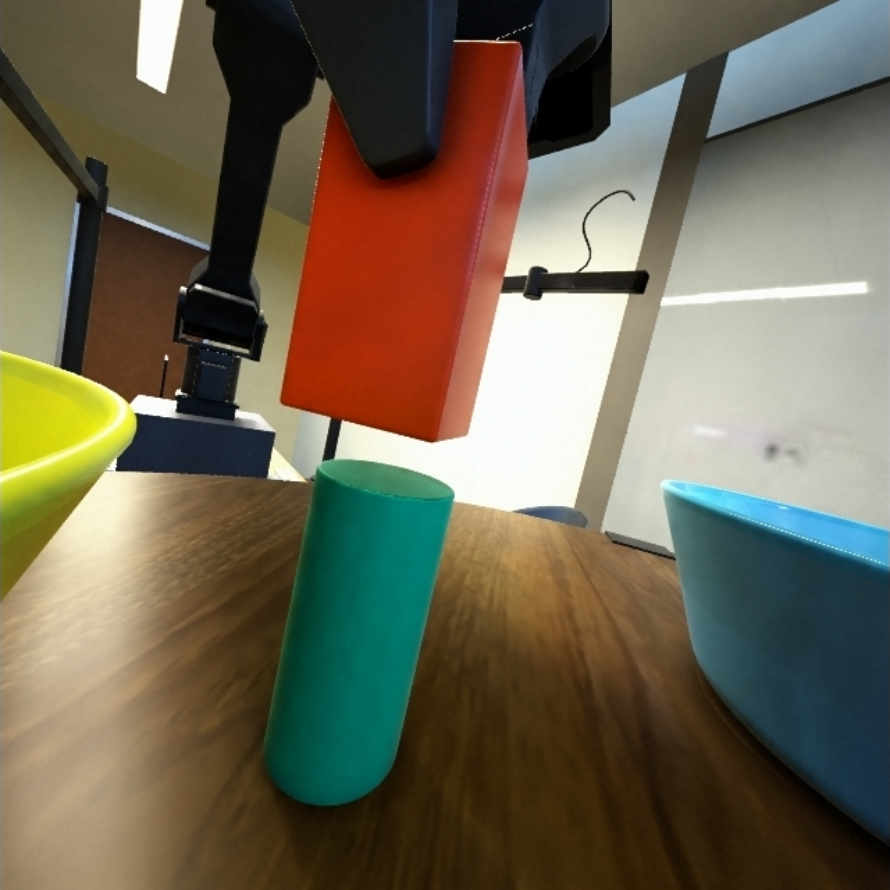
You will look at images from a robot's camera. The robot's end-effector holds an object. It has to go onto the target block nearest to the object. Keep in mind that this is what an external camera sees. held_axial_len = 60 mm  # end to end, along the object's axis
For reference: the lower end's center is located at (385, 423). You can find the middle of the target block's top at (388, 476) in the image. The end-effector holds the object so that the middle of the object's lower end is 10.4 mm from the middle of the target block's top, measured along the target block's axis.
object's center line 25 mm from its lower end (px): (412, 299)
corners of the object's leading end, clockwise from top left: (276, 404), (352, 409), (467, 437), (437, 445)
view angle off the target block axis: 78°
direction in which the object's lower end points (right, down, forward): [-0.22, 0.97, 0.11]
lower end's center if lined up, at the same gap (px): (399, 427)
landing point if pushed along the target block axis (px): (375, 472)
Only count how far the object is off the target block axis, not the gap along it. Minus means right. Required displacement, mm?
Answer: -3 mm
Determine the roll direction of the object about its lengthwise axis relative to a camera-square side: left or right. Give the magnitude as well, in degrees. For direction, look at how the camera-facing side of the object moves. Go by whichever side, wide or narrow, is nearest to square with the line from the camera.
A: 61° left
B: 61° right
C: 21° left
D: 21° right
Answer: C
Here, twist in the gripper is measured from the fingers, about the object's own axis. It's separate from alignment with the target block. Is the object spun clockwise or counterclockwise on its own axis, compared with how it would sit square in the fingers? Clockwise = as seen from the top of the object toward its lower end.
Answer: counterclockwise
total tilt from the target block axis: 0°
